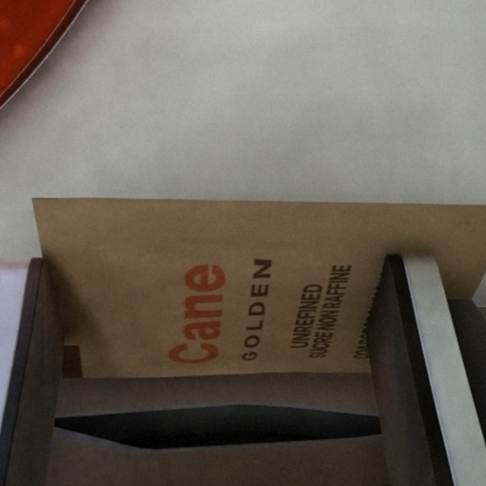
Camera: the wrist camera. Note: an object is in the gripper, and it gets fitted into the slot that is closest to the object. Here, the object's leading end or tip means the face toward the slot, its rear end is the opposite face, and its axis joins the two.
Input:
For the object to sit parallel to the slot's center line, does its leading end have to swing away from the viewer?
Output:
yes
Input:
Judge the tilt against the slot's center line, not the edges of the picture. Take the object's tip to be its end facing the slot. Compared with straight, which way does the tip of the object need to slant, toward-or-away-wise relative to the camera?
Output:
Away from the camera
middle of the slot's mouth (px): (245, 423)
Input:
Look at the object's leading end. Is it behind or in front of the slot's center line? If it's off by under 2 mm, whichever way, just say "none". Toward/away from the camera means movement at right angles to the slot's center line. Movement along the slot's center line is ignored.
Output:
behind
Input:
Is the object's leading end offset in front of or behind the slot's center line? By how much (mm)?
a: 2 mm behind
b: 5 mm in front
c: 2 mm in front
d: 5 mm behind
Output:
a
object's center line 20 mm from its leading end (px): (264, 303)
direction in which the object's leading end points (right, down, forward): [-0.06, 0.71, 0.71]
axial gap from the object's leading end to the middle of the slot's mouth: 14 mm
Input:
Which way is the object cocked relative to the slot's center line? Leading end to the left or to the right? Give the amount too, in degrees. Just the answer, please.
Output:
0.7° left
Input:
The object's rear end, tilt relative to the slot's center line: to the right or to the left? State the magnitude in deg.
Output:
0.7° right
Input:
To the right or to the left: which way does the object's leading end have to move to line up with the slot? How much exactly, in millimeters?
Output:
1 mm left
